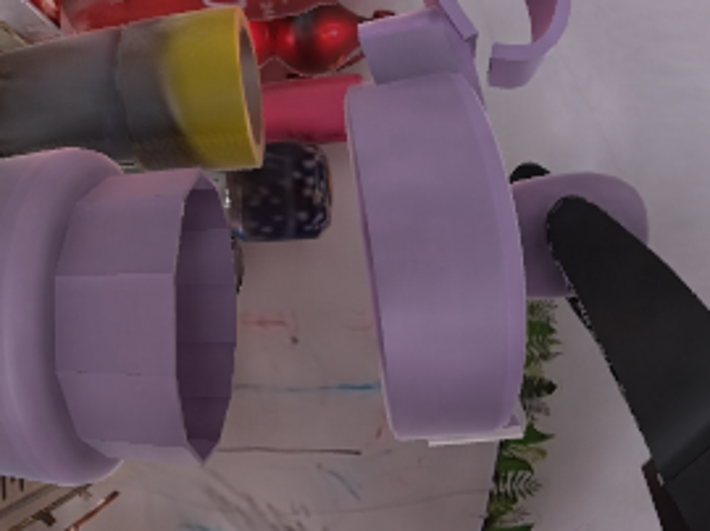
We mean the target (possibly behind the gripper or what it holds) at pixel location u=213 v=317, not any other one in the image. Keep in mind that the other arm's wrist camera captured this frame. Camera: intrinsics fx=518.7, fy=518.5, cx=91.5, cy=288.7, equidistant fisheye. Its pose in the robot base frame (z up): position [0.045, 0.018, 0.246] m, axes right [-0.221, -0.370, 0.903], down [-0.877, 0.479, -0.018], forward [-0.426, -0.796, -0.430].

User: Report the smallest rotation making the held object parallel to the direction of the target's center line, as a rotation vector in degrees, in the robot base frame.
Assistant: [7, -11, 0]
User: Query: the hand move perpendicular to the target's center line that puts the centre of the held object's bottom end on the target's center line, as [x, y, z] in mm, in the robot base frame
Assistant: [-12.0, 3.9, 0.0]
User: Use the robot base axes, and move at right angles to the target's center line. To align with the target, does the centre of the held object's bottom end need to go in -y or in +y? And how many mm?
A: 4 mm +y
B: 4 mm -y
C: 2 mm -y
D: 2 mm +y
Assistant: A
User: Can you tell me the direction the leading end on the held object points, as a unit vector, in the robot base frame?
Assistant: [-0.19, -0.12, -0.98]
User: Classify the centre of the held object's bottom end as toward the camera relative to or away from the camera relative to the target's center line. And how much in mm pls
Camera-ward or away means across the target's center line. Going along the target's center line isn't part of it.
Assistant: Unclear from this view: somewhere between 5 mm toward and 8 mm away. I'd look again from closer, or from another side.
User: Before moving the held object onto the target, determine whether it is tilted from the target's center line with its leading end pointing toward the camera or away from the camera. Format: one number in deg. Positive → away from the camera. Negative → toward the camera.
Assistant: +11
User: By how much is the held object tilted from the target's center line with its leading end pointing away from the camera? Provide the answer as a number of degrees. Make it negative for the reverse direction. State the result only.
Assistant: +11
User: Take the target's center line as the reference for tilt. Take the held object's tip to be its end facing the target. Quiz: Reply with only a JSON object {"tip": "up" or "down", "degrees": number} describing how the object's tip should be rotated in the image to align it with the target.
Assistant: {"tip": "up", "degrees": 6}
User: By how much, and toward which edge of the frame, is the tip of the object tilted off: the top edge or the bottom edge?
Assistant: 6° toward the bottom edge
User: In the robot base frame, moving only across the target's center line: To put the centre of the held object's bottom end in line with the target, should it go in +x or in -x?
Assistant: -x
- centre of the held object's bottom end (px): [382, 261]
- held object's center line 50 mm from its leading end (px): [582, 232]
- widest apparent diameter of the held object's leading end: 355 px
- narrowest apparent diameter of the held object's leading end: 29 px
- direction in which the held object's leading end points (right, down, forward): [-0.79, 0.12, 0.59]
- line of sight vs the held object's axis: 86 degrees
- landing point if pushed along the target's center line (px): [210, 266]
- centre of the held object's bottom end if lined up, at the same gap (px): [382, 315]
